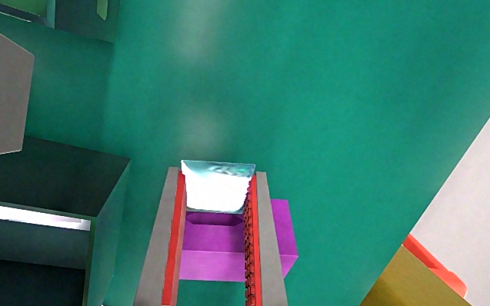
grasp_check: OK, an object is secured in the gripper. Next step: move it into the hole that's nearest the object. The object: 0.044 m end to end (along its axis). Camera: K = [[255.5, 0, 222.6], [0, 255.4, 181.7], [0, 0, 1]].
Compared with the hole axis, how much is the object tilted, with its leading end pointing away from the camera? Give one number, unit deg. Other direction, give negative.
+6

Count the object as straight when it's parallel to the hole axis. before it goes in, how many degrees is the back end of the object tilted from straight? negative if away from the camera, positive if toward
+6°

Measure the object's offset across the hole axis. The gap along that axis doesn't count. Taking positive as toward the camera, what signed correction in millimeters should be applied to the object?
+4.0 mm

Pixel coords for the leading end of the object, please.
[214, 212]

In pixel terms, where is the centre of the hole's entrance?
[213, 219]

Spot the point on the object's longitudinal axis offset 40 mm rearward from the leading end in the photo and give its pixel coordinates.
[218, 168]

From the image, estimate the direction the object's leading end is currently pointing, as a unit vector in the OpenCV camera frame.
[-0.07, 0.58, 0.81]

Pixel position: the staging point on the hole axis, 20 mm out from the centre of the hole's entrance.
[215, 197]

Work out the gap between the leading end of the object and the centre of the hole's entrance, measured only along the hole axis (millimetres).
1.6 mm

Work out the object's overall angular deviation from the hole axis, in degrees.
6°
